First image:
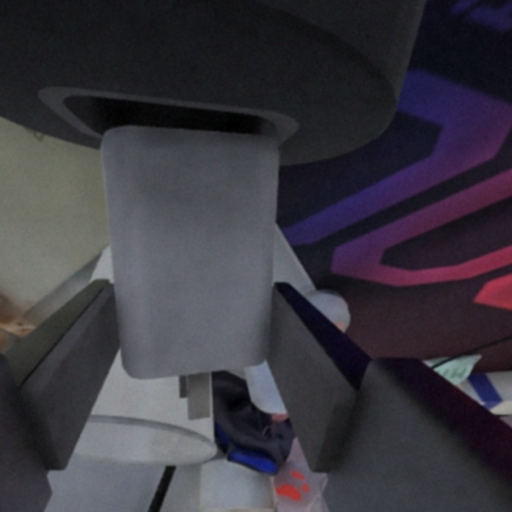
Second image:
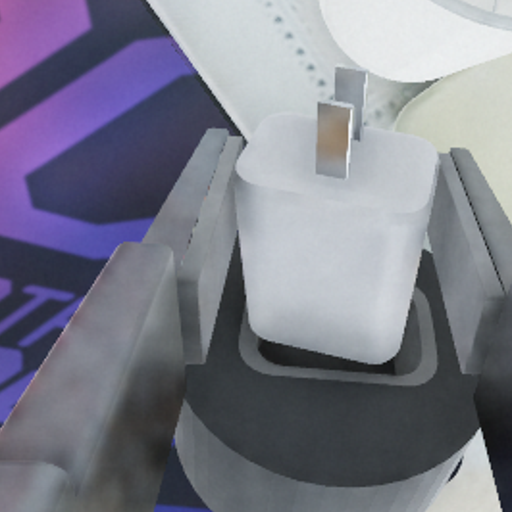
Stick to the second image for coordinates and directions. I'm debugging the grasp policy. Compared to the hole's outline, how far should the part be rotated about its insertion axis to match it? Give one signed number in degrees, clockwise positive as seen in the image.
-13°
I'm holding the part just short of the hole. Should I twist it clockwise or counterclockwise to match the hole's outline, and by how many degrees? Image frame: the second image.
Counterclockwise, 13 degrees.
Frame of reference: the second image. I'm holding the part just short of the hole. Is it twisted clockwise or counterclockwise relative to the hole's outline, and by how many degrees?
Clockwise, 13 degrees.
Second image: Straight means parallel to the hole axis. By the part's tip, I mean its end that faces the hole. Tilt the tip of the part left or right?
Left
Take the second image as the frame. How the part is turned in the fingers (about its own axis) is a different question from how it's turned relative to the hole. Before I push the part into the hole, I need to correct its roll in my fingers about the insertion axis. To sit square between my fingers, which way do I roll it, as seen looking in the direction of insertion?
Counterclockwise
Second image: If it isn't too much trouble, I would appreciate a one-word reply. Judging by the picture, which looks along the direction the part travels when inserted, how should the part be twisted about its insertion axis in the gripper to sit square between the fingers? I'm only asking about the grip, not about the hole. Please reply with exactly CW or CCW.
CCW
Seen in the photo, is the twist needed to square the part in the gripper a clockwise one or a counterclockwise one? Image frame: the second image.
It's a counterclockwise twist.
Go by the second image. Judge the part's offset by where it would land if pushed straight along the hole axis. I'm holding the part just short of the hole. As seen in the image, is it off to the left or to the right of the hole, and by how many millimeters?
To the left, 3.2 mm
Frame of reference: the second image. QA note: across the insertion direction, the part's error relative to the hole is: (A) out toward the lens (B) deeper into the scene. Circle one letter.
A
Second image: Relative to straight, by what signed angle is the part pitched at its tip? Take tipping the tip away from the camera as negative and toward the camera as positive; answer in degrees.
-6°
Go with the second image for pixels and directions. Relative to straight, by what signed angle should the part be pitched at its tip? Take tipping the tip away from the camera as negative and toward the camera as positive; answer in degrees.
+6°
